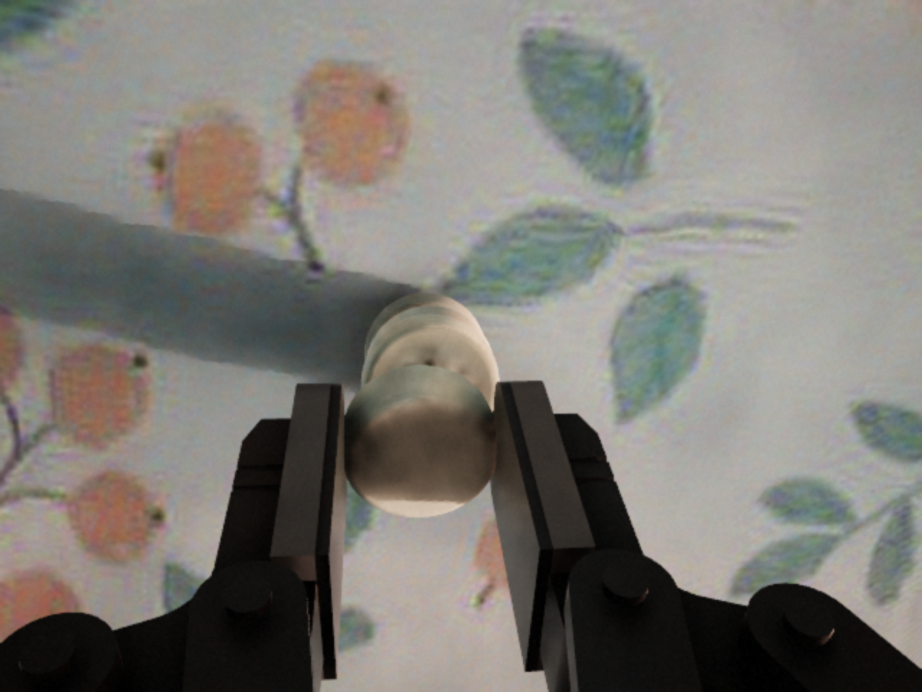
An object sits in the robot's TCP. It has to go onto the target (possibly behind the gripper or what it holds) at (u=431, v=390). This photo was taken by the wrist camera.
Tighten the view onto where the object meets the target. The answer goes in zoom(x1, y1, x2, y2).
zoom(290, 220, 620, 550)
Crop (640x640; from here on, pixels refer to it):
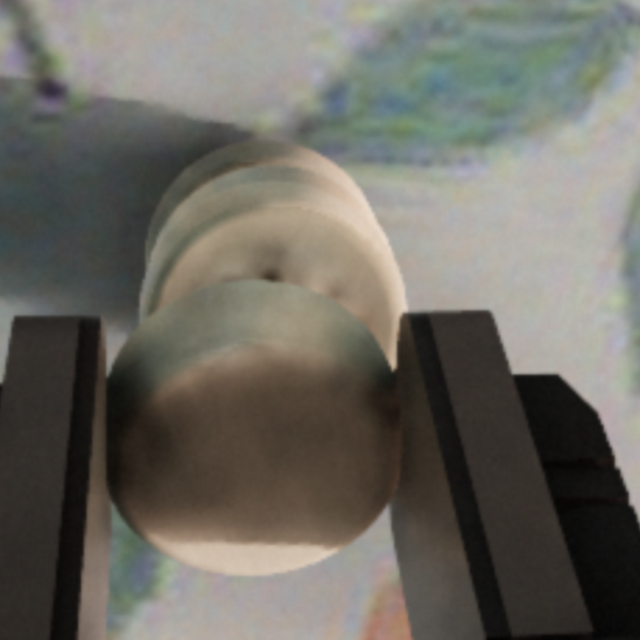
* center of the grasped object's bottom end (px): (249, 392)
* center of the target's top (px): (274, 330)
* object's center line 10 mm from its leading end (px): (255, 469)
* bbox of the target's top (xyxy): [143, 201, 404, 453]
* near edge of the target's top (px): (269, 200)
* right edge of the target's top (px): (406, 324)
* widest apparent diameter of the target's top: 264 px
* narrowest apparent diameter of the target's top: 251 px
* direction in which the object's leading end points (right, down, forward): [-0.09, -0.53, 0.84]
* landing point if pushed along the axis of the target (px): (248, 352)
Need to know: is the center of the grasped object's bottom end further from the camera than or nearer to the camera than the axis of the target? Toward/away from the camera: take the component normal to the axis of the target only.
further
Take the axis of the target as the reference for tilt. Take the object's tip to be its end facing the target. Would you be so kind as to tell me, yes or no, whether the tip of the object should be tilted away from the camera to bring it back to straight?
Yes
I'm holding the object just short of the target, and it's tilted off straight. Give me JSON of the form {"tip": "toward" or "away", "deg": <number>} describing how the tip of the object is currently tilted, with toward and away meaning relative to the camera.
{"tip": "toward", "deg": 19}
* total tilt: 19 degrees
